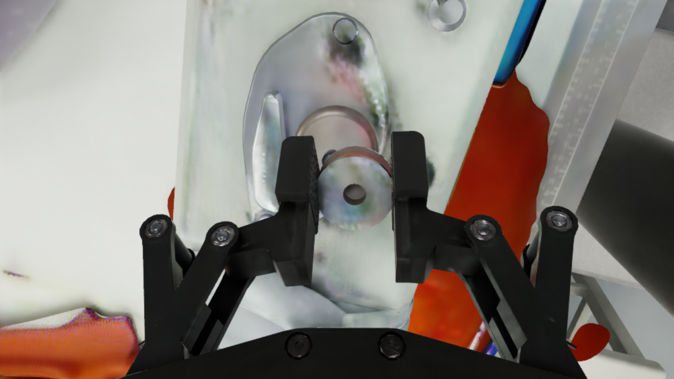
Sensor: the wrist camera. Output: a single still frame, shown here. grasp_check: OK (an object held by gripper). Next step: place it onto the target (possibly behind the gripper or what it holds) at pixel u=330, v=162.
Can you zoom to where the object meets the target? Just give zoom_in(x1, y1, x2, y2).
zoom_in(310, 100, 450, 240)
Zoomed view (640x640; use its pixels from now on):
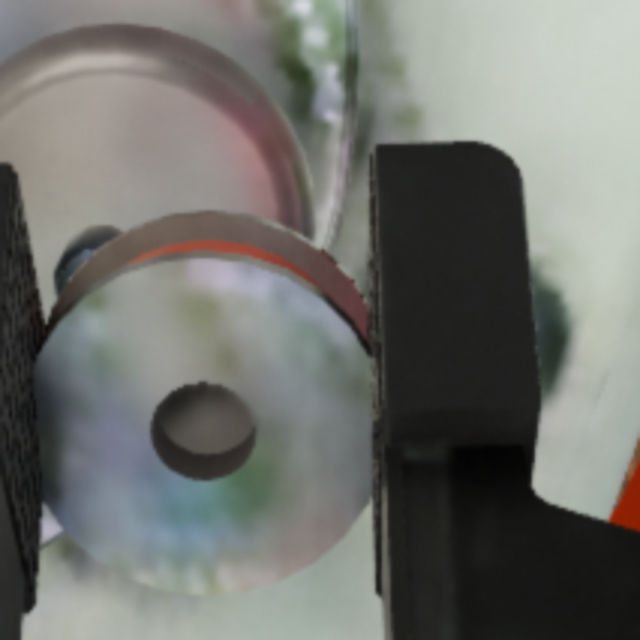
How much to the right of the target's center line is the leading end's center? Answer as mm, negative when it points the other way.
8.5
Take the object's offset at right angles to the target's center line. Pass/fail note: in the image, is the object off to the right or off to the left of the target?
Off to the right
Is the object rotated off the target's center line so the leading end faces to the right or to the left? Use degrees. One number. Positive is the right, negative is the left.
-0.7
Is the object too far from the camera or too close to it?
Too far from the camera, by 1.4 mm.
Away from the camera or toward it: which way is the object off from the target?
away
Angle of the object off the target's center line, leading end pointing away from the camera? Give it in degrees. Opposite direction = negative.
-2.8
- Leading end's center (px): [211, 377]
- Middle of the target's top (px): [94, 284]
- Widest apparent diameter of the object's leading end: 346 px
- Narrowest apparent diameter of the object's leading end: 321 px
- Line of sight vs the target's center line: 17.5 degrees
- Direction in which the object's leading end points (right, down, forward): [0.08, -0.39, 0.92]
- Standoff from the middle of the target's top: 8.2 mm
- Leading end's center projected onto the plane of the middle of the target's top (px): [216, 336]
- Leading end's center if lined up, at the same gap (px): [80, 323]
